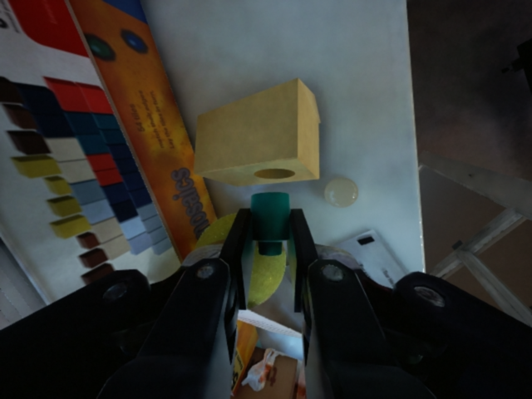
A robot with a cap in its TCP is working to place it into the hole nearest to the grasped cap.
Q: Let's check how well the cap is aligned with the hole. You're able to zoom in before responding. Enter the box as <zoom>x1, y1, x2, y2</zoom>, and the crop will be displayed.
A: <zoom>200, 150, 320, 270</zoom>
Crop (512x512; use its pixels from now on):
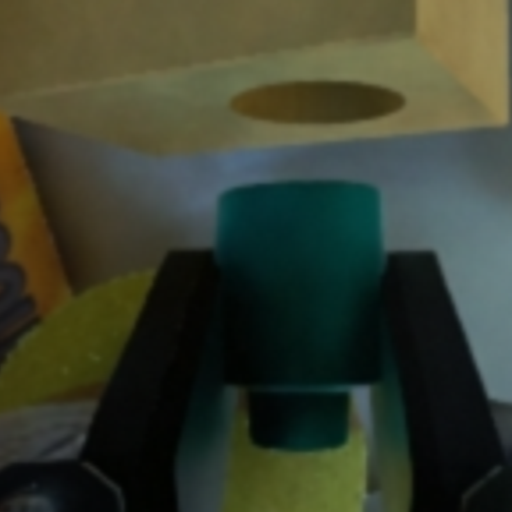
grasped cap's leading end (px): (298, 190)
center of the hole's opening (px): (315, 104)
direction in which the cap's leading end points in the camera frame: [0.00, -0.99, 0.12]
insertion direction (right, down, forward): [0.02, -0.99, 0.12]
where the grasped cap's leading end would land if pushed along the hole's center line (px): (299, 100)
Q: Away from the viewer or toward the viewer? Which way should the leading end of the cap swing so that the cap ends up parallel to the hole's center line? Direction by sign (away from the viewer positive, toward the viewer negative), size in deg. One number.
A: 0
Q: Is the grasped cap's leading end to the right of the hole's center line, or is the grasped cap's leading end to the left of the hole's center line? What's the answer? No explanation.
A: left
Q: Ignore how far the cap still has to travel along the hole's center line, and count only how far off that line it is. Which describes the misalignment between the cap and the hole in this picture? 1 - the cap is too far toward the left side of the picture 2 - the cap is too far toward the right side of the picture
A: 1
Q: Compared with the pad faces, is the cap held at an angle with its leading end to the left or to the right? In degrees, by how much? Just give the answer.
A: 0°
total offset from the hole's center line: 3 mm
